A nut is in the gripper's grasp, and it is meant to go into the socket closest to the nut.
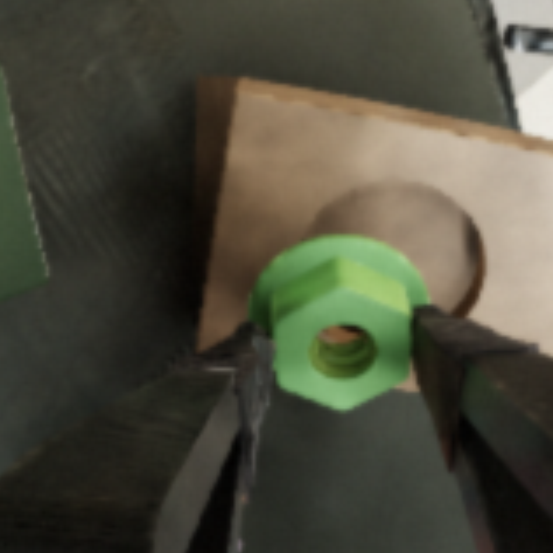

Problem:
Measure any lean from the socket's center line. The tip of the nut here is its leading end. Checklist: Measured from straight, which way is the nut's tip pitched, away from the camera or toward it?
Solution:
The tip is pitched 7° toward the camera.
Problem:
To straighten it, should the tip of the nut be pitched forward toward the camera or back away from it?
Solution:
The tip should be pitched back away from the camera.
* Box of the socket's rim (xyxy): [295, 179, 485, 355]
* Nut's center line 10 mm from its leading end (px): (341, 342)
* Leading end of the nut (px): (338, 312)
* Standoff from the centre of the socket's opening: 16.0 mm
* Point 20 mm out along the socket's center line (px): (401, 315)
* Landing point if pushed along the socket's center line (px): (335, 277)
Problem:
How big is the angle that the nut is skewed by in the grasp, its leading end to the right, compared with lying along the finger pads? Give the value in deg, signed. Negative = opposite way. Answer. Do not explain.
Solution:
-1
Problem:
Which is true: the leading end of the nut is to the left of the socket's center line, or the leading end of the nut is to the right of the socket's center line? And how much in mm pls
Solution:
Left, 11.7 mm
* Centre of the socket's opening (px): (391, 271)
